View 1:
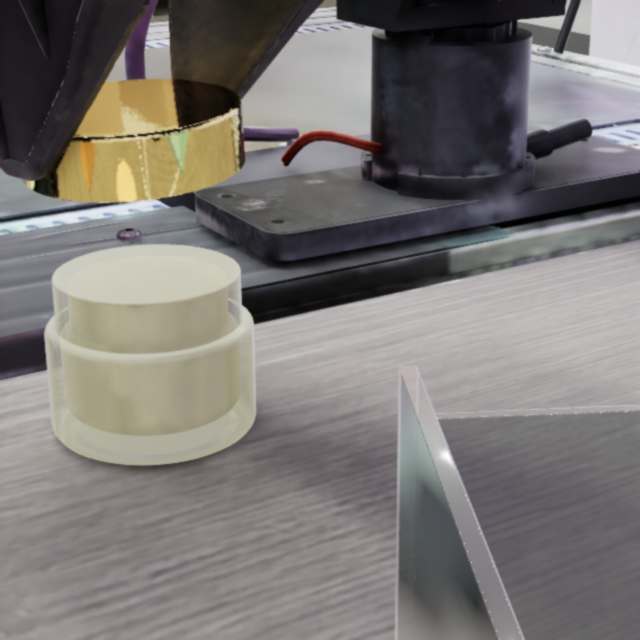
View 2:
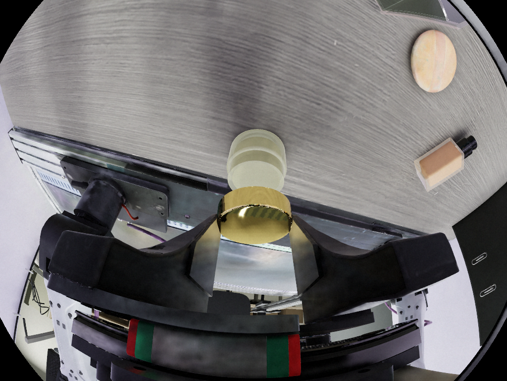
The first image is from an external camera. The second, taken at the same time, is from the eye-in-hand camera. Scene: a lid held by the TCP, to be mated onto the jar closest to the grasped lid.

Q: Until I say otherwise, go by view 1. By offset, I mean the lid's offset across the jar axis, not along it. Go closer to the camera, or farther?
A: Closer.

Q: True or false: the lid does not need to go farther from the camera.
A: True

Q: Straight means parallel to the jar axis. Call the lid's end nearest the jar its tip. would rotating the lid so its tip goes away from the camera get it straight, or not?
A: no

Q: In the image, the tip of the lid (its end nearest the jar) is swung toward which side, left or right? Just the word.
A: right

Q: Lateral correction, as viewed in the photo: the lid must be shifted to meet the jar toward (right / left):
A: Right

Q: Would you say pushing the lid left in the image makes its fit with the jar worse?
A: Yes
